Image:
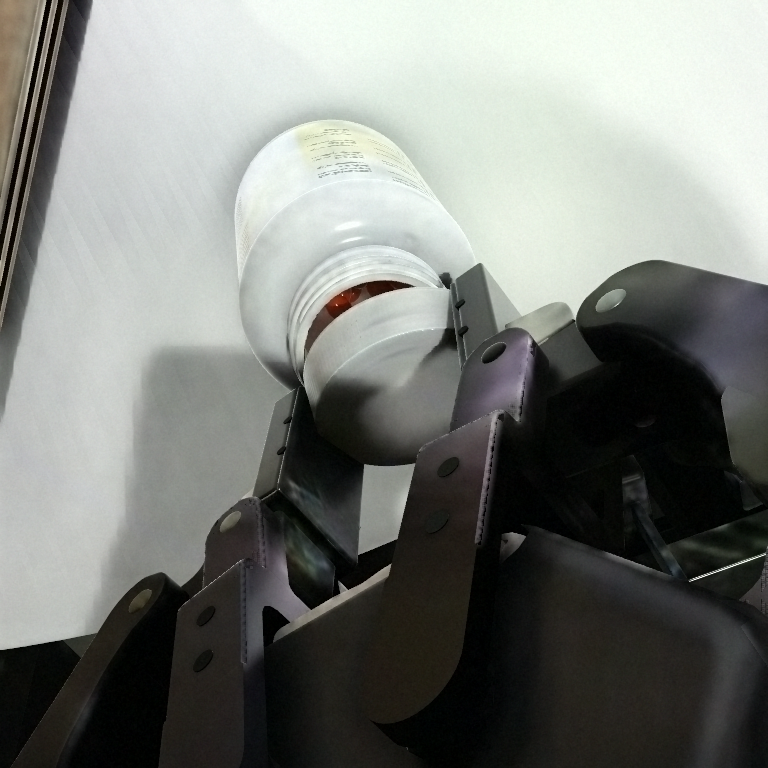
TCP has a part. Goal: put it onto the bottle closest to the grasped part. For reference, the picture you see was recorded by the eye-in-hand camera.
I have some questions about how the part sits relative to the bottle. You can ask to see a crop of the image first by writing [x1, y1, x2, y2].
[220, 170, 590, 540]
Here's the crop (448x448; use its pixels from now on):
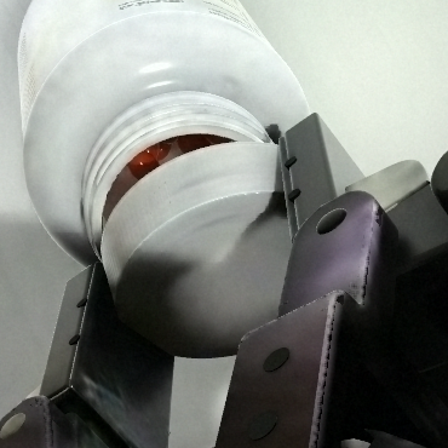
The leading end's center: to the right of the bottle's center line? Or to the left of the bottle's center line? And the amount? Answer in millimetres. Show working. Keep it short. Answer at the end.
Leading end at (220,232), bottle at (193,219)
Gap along the axis ≈ 7.0 mm
Pushed straight on, it lands at (212,214)
Its miss has a component of 20.0 px right
Scale that way ≈ 5.85 px/mm
Offset = 20.0 / 5.85 = 3.4 mm
Answer: 3.4 mm right
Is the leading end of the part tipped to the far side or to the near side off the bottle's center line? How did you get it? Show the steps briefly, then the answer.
If it were straight, the part would be seen about 29° from end-on
It's seen about 48° from end-on
Its rear end leans 48 - 29 = 19° to the far side, so its leading end points to the near side
Answer: Near side
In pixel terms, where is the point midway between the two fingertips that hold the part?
(224,240)
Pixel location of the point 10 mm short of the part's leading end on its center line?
(235,276)
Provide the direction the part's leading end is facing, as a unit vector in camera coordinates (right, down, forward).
[-0.23, -0.72, 0.65]
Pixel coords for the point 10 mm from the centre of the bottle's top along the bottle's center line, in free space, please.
(203,246)
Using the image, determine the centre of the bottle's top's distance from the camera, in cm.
18.7 cm
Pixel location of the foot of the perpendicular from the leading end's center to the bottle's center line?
(200,237)
